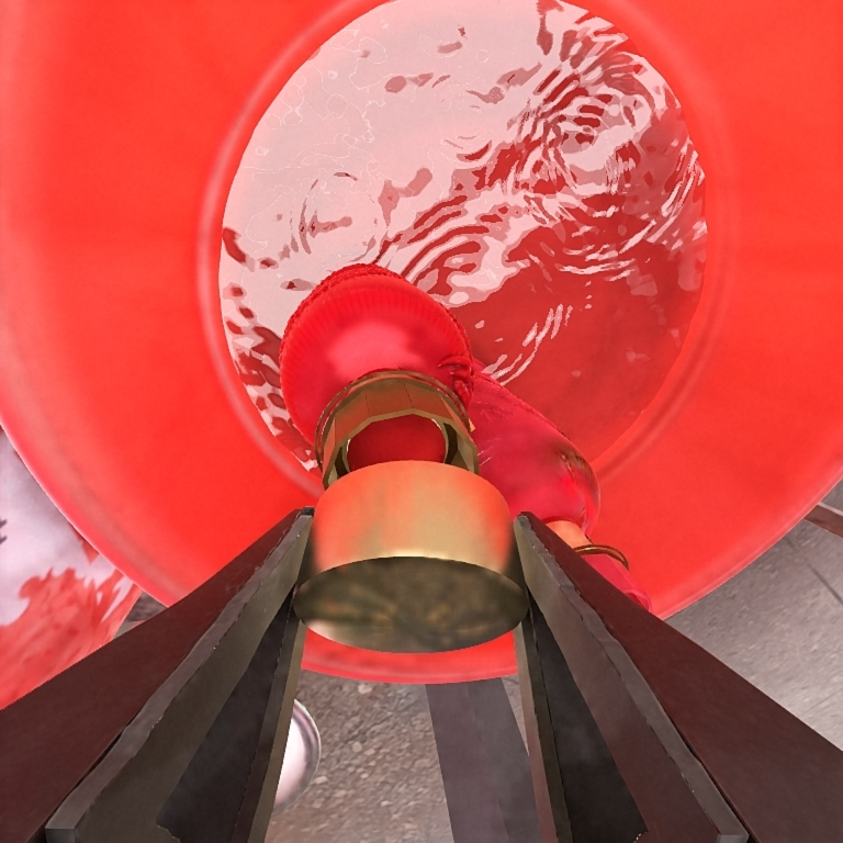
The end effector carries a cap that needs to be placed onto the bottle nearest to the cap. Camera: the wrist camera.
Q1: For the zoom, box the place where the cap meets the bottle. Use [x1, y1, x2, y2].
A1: [270, 220, 670, 620]
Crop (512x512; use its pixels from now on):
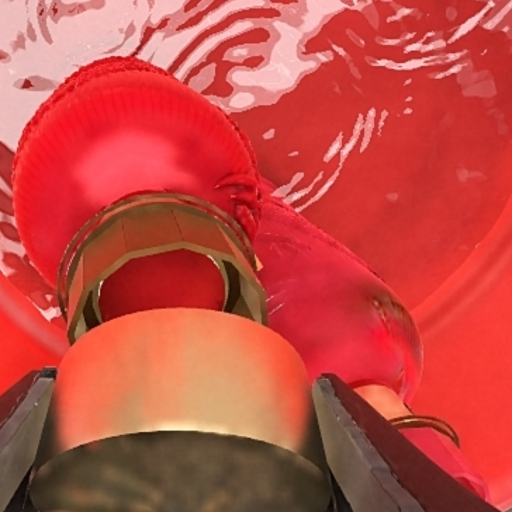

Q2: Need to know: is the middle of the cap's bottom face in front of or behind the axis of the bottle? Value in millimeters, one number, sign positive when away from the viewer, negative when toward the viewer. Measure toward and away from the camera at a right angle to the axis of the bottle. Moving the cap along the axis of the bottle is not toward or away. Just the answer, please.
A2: +5

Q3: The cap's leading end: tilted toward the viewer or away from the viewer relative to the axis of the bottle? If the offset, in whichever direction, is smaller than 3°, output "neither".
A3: toward

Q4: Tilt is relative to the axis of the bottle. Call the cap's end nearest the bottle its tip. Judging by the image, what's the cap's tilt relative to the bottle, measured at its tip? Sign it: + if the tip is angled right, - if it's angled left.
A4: 12.7°

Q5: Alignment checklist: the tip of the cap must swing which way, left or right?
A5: left
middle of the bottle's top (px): [172, 334]
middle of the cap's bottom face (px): [183, 387]
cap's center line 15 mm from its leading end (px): [181, 463]
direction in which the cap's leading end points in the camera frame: [0.00, -0.68, 0.73]
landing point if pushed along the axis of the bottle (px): [175, 355]
